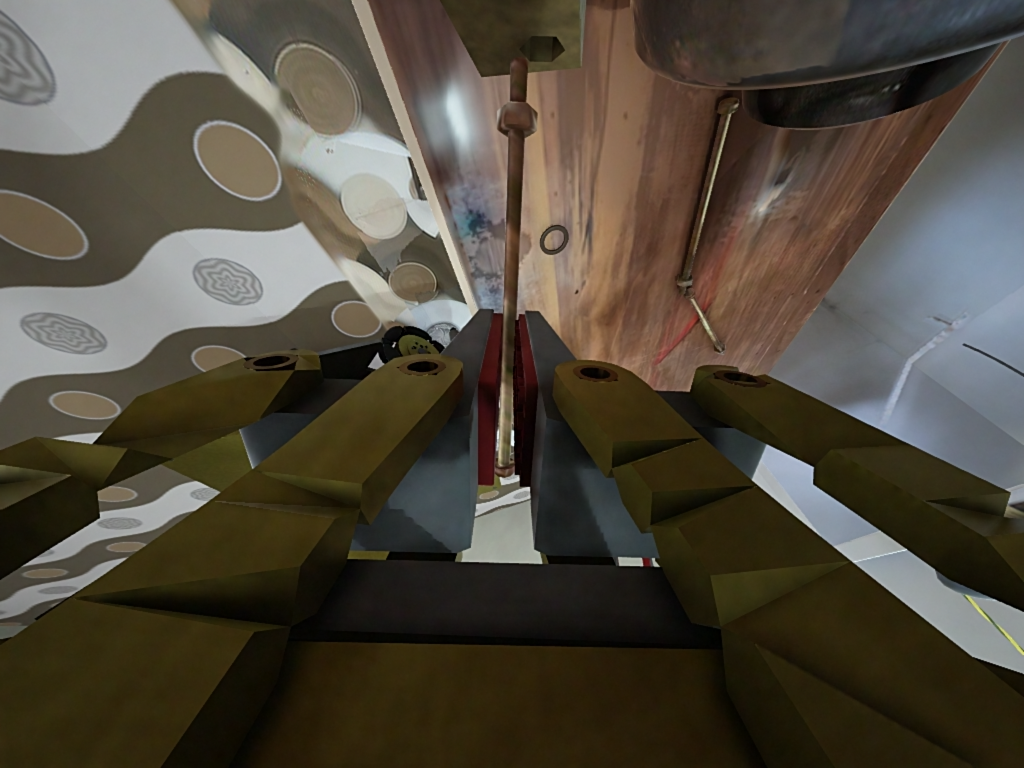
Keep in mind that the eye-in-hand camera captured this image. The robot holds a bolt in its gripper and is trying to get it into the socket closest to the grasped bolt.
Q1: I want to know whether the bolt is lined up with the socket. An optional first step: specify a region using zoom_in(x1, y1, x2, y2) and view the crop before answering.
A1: zoom_in(390, 0, 680, 290)
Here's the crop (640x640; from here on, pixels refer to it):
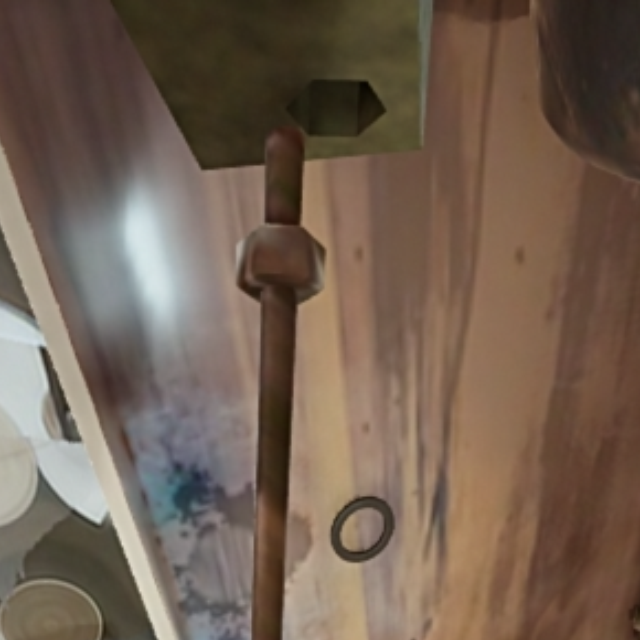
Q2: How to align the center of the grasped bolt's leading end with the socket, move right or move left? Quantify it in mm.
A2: Right, 5.7 mm
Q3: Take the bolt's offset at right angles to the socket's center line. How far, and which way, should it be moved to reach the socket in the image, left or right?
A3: 5.7 mm right
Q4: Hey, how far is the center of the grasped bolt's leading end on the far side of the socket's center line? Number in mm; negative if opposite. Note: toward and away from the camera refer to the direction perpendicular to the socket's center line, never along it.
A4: -0.3
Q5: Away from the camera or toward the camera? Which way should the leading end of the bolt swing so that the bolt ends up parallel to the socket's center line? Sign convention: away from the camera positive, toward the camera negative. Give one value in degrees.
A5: 0
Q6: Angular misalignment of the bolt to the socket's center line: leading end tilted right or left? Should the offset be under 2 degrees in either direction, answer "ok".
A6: ok
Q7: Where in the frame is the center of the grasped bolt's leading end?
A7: [285, 138]
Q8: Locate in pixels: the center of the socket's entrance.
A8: [336, 109]
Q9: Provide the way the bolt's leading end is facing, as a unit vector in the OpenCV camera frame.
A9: [0.04, -0.95, -0.32]
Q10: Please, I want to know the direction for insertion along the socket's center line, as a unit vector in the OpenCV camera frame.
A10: [0.02, -0.95, -0.33]
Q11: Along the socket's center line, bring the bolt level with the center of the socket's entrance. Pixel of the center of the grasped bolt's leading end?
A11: [286, 107]
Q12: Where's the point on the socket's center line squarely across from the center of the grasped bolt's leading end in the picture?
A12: [334, 139]
